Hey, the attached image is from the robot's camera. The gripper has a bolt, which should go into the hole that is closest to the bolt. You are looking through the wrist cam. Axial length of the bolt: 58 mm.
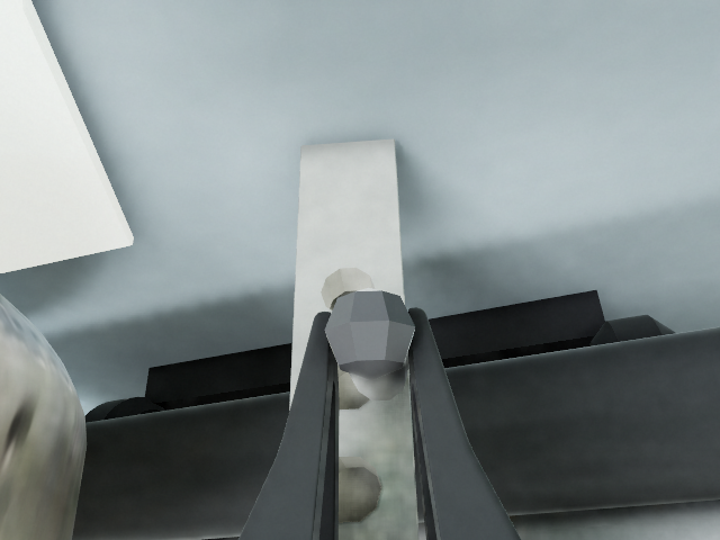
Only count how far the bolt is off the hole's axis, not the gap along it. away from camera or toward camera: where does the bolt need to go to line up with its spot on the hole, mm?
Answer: away from camera, 2.3 mm
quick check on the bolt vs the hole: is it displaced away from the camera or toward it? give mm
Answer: toward the camera, 2.3 mm
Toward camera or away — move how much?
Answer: 2.3 mm away from the camera.
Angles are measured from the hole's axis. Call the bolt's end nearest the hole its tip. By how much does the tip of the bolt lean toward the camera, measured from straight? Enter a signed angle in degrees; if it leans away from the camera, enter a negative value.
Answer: -9°
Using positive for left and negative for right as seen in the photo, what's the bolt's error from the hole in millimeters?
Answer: -9.5 mm
